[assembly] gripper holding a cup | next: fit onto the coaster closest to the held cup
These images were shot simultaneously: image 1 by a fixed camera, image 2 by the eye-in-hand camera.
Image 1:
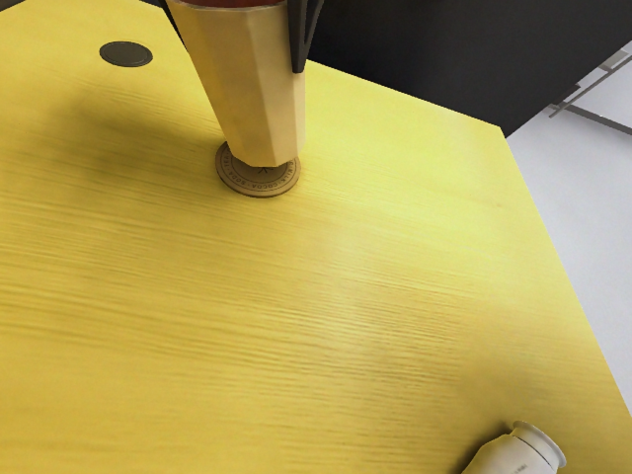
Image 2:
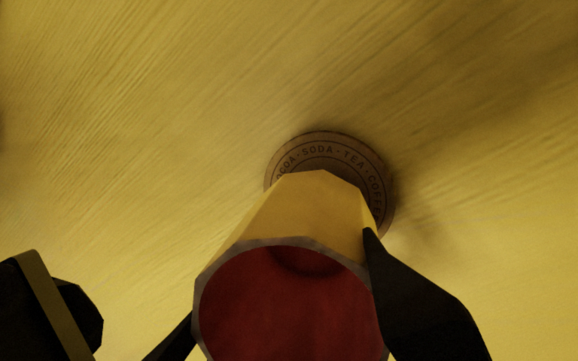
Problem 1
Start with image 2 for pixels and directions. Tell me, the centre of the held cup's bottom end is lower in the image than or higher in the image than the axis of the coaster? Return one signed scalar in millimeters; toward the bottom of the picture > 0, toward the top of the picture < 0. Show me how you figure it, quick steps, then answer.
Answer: Leading end at x=312, y=226, coaster at x=325, y=198
Gap along the axis ≈ 23.6 mm
Pushed straight on, it lands at x=321, y=211
Its miss has a component of 13.5 px toward the bottom of the picture
Scale that way ≈ 1.25 px/mm
Offset = 13.5 / 1.25 = 10.8 mm
Answer: 10.8
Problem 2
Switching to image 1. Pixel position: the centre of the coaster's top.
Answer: x=260, y=161
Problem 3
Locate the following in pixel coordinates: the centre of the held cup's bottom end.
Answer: x=268, y=142
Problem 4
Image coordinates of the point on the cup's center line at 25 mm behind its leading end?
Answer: x=263, y=119
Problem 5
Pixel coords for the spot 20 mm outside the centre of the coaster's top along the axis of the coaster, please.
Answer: x=259, y=147
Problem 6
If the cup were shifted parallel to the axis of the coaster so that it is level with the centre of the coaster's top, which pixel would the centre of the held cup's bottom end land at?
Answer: x=268, y=159
